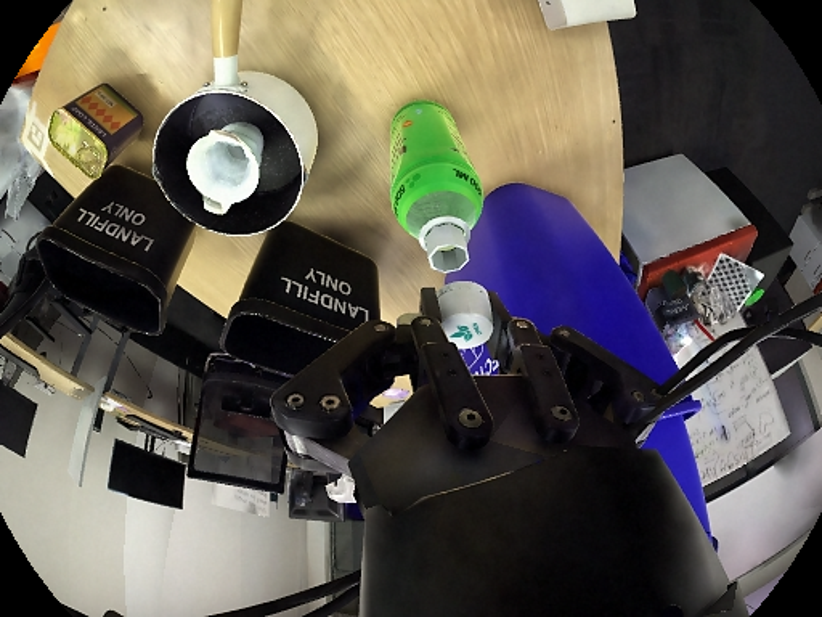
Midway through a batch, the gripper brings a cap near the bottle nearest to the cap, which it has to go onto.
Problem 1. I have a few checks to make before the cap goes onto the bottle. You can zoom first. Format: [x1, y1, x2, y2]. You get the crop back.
[370, 210, 540, 380]
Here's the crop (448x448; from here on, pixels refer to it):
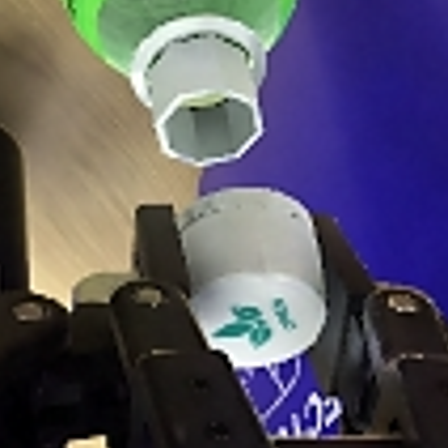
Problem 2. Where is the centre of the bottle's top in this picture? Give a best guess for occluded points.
(209, 128)
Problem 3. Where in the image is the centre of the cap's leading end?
(239, 239)
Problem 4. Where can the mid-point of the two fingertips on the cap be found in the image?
(230, 250)
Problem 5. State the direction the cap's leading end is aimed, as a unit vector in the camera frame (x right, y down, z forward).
[0.00, -0.76, 0.65]
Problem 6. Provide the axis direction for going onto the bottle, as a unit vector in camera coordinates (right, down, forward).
[-0.05, -0.81, 0.59]
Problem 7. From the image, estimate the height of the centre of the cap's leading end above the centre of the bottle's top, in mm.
29
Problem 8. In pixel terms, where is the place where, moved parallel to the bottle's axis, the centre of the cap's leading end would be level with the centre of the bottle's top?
(220, 132)
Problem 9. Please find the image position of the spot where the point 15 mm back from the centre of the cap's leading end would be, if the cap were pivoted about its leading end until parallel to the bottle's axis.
(250, 304)
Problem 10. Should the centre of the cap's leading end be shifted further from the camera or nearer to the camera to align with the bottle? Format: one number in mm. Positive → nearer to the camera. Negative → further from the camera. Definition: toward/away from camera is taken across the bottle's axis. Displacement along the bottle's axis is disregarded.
+2
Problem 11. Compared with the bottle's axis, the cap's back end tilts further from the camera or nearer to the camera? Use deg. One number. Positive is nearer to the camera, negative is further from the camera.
+5
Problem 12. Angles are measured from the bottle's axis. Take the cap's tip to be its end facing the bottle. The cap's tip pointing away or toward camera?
away
